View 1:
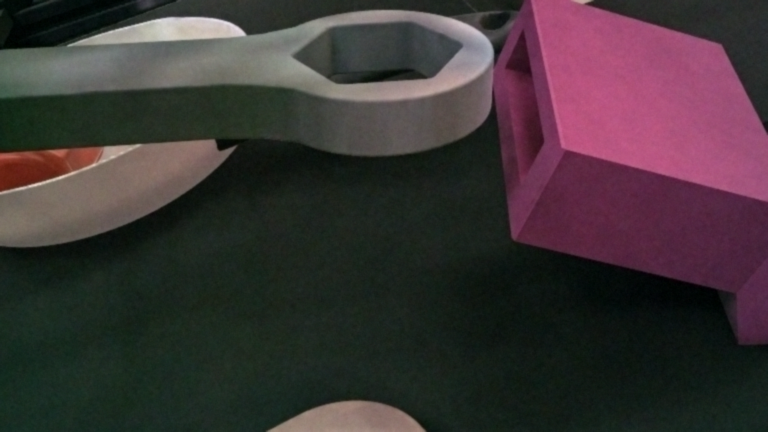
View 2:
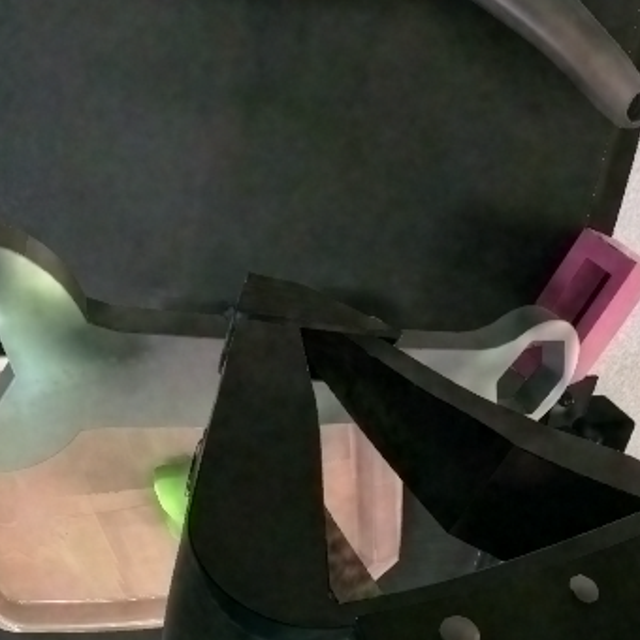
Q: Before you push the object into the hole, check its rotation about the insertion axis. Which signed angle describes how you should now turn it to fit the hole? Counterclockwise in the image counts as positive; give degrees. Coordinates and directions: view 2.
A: -9.8°
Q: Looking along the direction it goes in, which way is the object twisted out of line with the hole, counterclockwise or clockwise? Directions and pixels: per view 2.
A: It's twisted 9.8° counterclockwise out of line.
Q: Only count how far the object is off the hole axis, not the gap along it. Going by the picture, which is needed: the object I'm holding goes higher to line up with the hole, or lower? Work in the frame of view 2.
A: higher
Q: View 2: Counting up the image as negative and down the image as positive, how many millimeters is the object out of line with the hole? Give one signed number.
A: +16.7 mm
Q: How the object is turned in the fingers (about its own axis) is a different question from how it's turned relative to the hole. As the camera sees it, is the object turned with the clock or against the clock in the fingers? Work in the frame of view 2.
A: against
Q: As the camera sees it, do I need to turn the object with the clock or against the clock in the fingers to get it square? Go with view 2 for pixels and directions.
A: with
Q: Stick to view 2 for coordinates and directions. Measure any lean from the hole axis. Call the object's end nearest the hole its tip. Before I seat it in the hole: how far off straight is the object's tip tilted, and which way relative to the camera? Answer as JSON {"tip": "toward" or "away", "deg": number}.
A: {"tip": "toward", "deg": 16.5}
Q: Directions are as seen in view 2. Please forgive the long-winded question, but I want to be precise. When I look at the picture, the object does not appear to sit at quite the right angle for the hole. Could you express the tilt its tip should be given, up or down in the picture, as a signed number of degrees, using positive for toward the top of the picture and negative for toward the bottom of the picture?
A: +7.5°
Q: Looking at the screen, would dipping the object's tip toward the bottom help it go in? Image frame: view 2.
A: No
